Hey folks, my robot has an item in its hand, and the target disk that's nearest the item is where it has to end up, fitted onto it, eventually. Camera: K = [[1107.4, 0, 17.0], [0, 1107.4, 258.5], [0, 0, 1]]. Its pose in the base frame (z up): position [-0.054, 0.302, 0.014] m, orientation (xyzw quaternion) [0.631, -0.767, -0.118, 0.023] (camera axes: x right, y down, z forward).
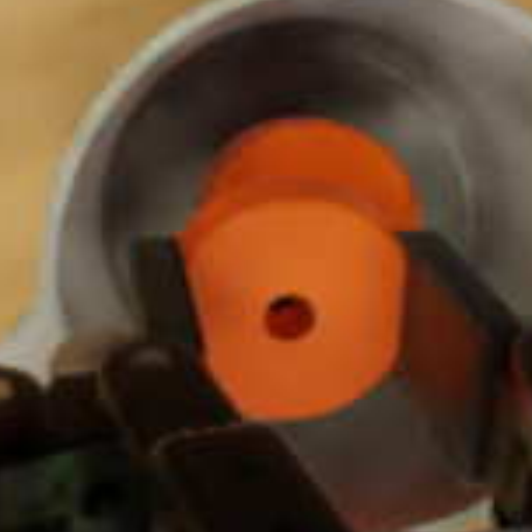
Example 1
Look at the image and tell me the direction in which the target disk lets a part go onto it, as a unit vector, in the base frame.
[0.00, 0.00, -1.00]
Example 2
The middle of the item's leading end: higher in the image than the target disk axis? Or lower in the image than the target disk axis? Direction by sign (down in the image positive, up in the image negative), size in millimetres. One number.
4.7
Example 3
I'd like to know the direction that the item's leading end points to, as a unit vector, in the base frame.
[0.22, 0.05, -0.97]
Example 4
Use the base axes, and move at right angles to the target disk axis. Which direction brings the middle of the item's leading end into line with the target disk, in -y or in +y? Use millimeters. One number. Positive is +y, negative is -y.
-9.1
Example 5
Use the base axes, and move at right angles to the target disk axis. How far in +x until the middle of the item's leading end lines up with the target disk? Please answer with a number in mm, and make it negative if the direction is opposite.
2.9
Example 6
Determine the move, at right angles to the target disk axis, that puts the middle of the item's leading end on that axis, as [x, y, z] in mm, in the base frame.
[2.9, -9.1, 0.0]
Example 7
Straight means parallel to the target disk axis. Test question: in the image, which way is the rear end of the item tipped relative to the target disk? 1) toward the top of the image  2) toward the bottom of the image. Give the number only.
2
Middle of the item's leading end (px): [278, 286]
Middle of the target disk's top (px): [311, 228]
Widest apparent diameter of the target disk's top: 218 px
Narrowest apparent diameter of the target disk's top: 204 px
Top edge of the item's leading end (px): [289, 174]
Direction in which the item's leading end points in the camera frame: [0.01, -0.41, 0.91]
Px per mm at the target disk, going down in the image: 5.6
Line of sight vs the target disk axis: 13°
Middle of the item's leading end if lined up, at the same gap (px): [335, 257]
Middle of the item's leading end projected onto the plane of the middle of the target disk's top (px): [261, 253]
